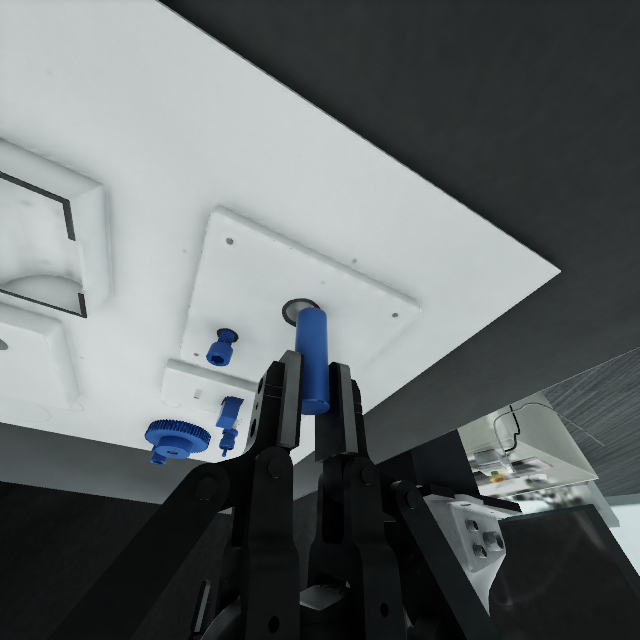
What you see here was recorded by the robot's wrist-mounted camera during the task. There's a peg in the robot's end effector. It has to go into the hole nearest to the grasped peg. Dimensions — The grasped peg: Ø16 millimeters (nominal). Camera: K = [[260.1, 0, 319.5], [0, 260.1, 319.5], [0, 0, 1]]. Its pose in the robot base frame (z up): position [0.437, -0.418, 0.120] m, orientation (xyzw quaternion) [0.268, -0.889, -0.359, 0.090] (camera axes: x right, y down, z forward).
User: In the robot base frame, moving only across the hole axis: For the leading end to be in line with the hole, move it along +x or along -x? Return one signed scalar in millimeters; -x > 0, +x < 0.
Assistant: -4.2
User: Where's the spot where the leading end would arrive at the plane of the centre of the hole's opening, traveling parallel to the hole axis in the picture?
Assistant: (312, 312)
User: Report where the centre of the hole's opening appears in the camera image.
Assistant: (301, 313)
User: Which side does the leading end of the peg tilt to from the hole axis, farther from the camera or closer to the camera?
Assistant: closer
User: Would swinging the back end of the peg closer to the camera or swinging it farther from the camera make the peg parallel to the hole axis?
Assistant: closer
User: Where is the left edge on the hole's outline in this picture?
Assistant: (285, 312)
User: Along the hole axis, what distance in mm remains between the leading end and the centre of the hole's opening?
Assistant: 3.8 mm
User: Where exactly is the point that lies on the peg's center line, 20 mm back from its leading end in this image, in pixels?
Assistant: (311, 348)
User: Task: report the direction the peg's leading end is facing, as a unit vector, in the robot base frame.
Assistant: [0.08, -0.06, -0.99]
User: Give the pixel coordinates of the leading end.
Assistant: (312, 316)
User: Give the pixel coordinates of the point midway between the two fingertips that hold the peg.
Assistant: (309, 380)
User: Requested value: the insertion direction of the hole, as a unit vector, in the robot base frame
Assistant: [0.00, 0.00, -1.00]
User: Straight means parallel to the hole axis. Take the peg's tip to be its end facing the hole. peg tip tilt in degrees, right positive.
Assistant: -2.7
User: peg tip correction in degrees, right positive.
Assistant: 2.7
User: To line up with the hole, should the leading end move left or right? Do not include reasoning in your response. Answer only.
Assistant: left
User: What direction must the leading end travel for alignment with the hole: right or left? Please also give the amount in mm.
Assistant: 5.7 mm left
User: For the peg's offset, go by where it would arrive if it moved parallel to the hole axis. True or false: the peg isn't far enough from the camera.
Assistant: True
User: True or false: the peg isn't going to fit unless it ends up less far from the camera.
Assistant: False
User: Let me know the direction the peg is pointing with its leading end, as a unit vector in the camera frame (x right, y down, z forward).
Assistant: [0.00, -0.76, 0.65]
